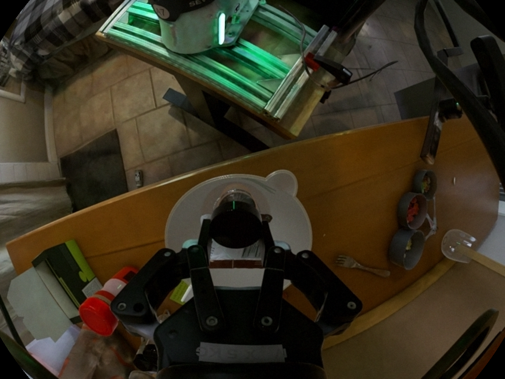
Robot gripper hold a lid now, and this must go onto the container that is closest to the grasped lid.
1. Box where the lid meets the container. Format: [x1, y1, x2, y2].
[170, 170, 270, 270]
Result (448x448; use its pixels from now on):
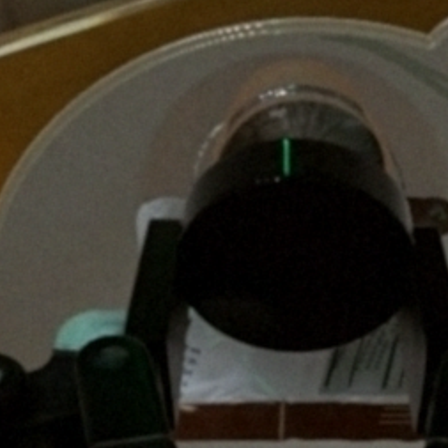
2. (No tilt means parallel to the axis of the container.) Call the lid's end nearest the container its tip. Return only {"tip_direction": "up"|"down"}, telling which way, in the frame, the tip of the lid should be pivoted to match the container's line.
{"tip_direction": "down"}
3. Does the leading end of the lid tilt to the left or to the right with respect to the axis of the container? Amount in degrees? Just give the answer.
1° right
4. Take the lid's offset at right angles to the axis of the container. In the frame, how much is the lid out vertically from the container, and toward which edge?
2.6 mm, toward the bottom edge
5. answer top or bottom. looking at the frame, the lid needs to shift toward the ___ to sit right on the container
top
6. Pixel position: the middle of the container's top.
[301, 176]
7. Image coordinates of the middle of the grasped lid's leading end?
[295, 231]
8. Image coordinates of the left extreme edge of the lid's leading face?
[181, 230]
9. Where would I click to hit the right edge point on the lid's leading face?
[410, 229]
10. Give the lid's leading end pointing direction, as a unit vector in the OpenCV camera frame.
[-0.07, -0.53, 0.85]
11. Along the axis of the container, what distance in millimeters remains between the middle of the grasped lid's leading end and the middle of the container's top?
Unclear from nearly end-on: roughly 28 to 50 mm. A look from the side would help.
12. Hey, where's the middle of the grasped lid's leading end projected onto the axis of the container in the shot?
[305, 218]
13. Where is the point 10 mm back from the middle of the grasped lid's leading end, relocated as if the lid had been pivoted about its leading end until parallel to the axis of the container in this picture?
[296, 245]
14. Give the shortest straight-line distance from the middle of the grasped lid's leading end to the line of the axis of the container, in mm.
3.3
